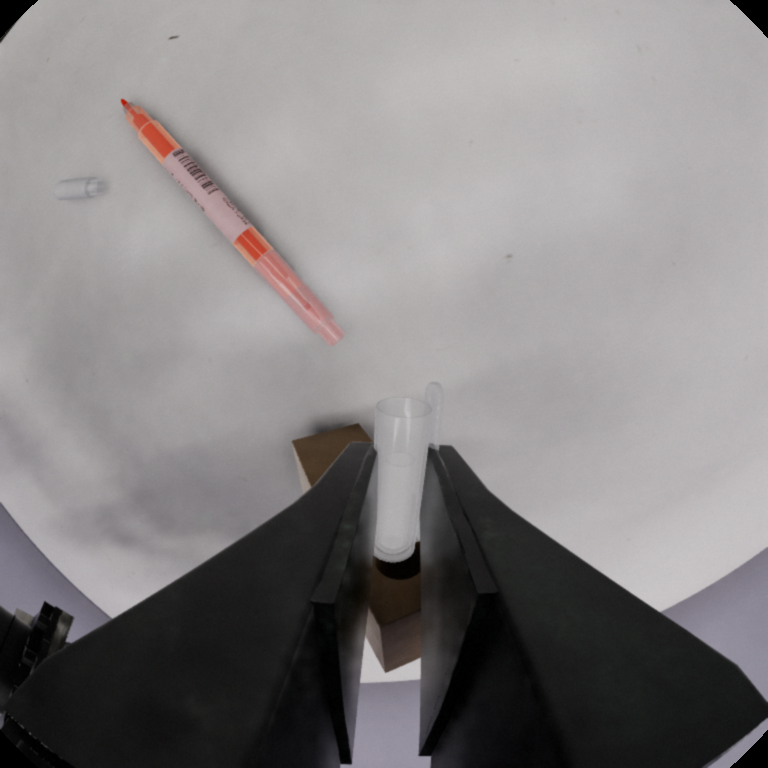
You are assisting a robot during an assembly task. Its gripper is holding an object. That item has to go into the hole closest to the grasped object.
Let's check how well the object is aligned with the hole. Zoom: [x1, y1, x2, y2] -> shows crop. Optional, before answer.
[230, 320, 590, 680]
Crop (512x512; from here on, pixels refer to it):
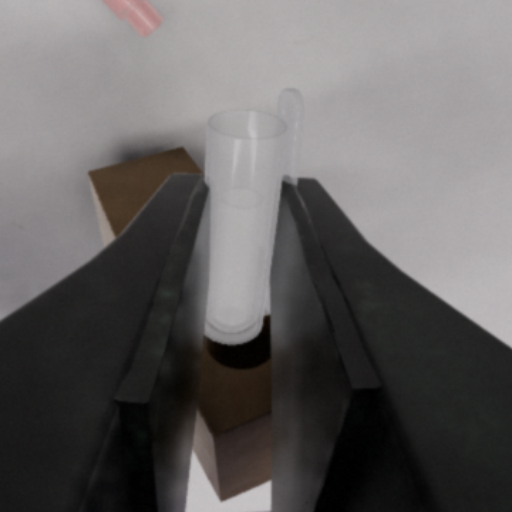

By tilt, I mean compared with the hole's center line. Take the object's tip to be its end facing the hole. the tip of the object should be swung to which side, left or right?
right

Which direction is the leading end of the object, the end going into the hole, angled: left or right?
left

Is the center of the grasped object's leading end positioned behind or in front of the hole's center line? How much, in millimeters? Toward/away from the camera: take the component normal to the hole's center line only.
2.0 mm in front

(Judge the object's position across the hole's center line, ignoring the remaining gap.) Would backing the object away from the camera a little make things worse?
No

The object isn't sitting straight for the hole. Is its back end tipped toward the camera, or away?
Away
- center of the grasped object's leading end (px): (238,320)
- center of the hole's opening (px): (250,334)
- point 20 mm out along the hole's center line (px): (251,266)
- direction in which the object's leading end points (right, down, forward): [-0.05, 0.95, 0.31]
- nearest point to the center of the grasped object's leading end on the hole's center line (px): (250,311)
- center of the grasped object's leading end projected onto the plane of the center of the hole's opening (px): (239,343)
